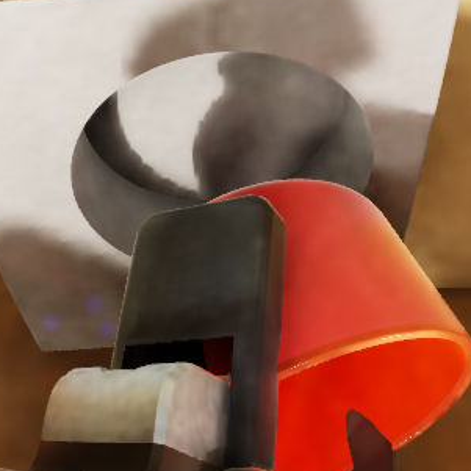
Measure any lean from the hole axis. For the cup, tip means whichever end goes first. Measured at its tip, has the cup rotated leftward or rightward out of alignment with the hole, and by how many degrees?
Leftward, 9°
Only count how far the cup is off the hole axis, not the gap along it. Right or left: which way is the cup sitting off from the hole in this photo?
right
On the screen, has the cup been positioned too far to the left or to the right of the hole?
It has been positioned too far to the right.
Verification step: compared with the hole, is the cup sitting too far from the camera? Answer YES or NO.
YES
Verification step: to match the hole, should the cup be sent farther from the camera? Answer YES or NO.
NO
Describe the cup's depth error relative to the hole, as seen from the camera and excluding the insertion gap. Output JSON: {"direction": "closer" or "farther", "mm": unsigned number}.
{"direction": "farther", "mm": 15.8}
